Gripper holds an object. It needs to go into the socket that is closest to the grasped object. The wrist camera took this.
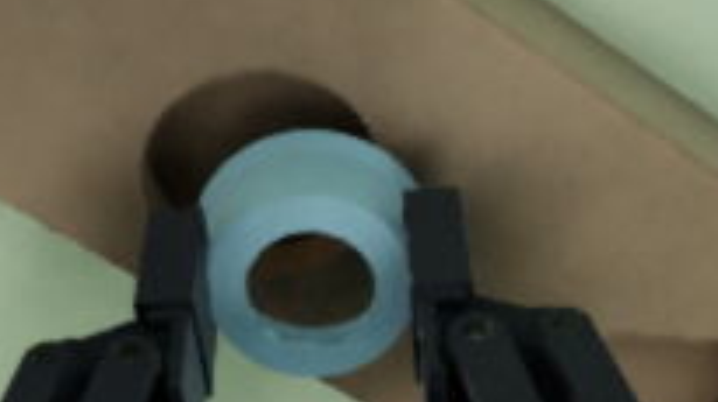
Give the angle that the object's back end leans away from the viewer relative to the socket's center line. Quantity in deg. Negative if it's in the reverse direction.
-5
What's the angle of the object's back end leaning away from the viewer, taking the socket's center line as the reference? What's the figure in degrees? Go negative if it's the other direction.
-5
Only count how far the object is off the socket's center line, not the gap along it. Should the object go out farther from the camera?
No
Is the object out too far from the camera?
Yes
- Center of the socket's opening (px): (260, 179)
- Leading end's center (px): (311, 239)
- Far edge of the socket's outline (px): (258, 278)
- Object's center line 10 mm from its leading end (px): (310, 270)
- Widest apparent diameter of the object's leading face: 238 px
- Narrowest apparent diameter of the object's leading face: 211 px
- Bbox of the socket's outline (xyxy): [140, 70, 380, 279]
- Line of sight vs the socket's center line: 30°
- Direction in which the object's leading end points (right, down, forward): [0.06, -0.44, 0.90]
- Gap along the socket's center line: 7 mm
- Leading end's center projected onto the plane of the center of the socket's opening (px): (311, 215)
